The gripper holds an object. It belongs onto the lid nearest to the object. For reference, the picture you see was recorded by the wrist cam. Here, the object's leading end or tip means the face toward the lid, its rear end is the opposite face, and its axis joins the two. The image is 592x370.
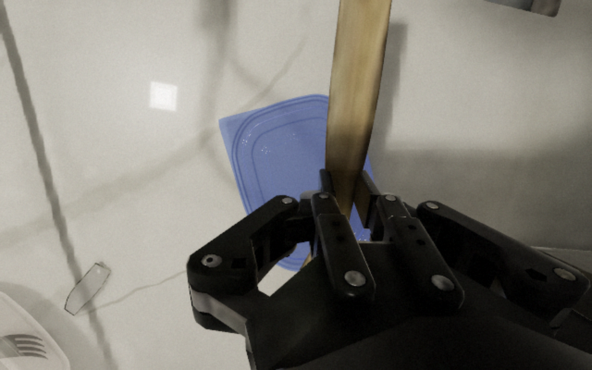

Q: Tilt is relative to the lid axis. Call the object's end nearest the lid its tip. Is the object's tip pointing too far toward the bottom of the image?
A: No
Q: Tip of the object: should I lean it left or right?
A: Left.
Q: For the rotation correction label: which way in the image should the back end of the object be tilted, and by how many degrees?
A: Right, 6°
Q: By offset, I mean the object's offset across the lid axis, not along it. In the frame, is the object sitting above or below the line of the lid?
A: Above
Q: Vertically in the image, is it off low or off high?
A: High
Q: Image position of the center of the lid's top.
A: (308, 189)
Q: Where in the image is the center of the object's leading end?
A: (342, 201)
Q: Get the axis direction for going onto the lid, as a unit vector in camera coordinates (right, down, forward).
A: [-0.08, -0.21, 0.97]
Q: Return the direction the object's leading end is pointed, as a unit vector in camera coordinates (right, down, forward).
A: [0.02, -0.43, 0.90]
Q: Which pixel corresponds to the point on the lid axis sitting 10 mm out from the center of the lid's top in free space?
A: (309, 191)
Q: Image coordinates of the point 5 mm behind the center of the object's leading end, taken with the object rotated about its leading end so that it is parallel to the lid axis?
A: (344, 203)
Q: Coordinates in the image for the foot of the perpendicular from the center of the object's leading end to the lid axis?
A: (320, 209)
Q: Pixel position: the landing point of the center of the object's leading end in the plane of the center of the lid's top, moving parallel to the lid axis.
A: (324, 183)
